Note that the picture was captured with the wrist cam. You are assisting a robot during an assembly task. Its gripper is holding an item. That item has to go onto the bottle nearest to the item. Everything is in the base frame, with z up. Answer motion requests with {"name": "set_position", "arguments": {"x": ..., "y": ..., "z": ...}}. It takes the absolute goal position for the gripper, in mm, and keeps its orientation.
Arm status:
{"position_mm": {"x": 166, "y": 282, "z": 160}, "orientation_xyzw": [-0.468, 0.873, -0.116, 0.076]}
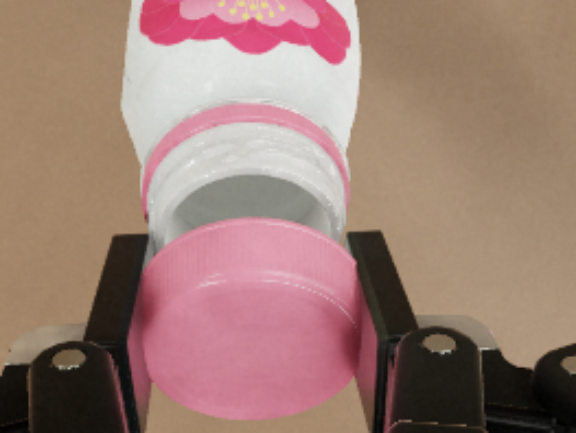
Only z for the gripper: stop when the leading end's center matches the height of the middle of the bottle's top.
{"name": "set_position", "arguments": {"x": 166, "y": 282, "z": 149}}

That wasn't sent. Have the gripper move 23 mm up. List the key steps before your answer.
Now at {"x": 166, "y": 282, "z": 160}
Move by {"x": 0, "y": 0, "z": 23}
x: 166 + 0 = 166
y: 282 + 0 = 282
z: 160 + 23 = 183
Final answer: {"name": "set_position", "arguments": {"x": 166, "y": 282, "z": 183}}
